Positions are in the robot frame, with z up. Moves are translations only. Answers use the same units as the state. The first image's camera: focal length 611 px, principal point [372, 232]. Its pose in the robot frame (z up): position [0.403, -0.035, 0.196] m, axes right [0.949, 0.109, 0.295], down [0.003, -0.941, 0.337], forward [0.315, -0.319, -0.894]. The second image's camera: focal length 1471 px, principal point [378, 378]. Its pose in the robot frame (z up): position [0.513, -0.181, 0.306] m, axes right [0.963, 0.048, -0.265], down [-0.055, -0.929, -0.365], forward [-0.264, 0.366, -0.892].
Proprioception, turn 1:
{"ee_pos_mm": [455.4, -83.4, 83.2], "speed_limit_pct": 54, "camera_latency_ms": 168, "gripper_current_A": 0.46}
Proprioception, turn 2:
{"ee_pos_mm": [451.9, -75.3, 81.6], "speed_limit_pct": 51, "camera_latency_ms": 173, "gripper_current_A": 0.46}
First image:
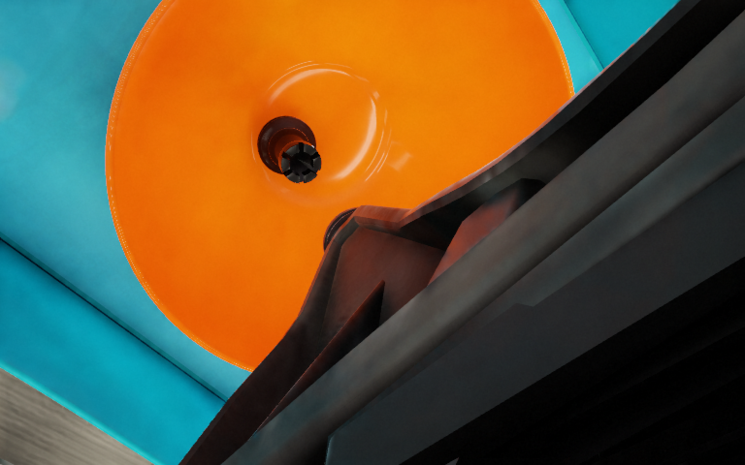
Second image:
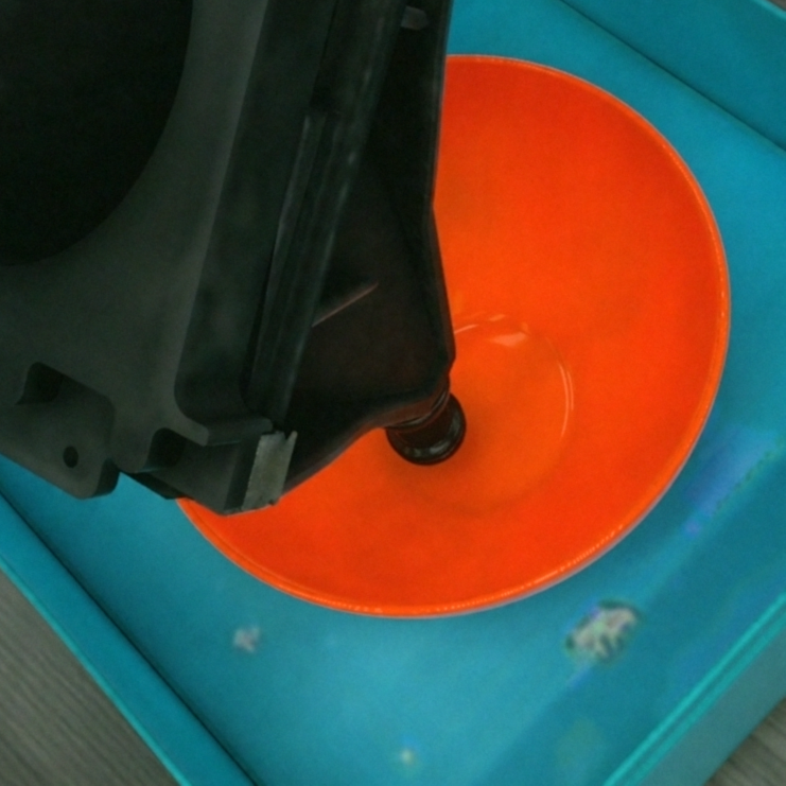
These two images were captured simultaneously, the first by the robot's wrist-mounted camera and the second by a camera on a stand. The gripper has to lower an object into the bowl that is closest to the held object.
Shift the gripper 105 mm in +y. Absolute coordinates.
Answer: [451.9, 29.7, 81.6]
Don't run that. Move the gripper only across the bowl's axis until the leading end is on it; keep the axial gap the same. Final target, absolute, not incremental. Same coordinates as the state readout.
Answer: [453.3, -59.7, 81.6]
